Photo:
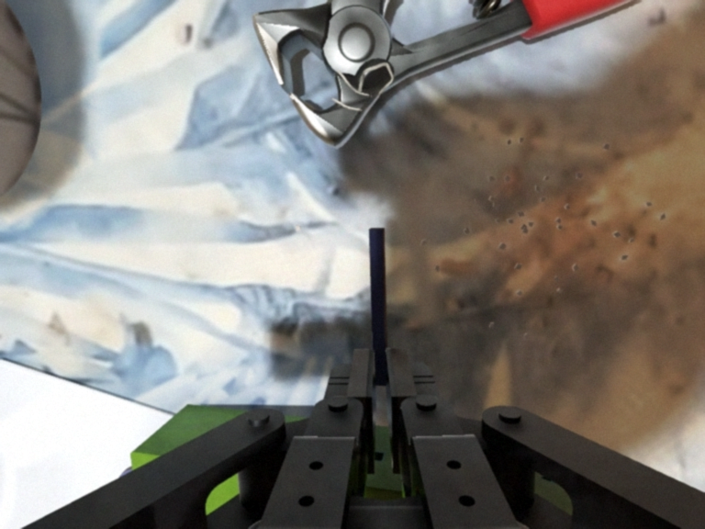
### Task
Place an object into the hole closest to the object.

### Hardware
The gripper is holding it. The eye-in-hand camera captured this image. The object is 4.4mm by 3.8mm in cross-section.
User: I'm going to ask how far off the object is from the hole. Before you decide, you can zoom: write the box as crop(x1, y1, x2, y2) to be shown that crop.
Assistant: crop(260, 260, 510, 510)
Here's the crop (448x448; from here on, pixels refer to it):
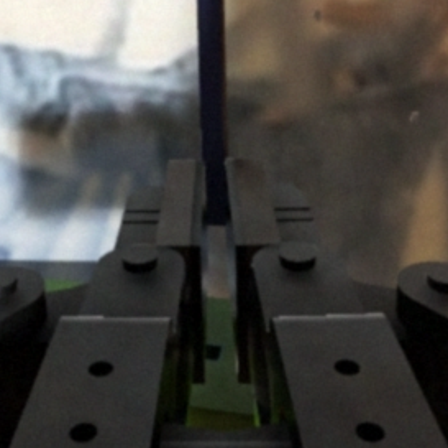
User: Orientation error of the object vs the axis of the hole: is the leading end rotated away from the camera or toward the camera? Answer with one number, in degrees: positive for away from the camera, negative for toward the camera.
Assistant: -1
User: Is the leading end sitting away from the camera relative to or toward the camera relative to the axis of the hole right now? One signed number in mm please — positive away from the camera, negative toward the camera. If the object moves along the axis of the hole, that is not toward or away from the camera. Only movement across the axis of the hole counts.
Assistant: 2.6
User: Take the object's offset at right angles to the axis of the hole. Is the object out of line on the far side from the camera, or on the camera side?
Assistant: On the far side from the camera, 2.6 mm.
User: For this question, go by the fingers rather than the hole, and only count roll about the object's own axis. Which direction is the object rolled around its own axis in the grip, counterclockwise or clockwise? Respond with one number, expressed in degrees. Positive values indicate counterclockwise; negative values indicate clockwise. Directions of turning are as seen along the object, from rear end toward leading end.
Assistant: -11
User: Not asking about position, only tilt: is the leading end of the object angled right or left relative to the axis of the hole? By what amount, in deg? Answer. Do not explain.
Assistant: Right, 1°
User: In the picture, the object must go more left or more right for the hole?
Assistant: More left
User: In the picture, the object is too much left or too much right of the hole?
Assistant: Too much right
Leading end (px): (216, 221)
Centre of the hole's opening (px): (206, 351)
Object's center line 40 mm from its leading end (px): (210, 11)
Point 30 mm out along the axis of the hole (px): (204, 204)
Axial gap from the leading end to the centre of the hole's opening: 25.3 mm
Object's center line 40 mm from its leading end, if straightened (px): (213, 11)
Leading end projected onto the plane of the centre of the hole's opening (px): (217, 343)
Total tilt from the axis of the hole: 1°
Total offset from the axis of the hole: 3.4 mm
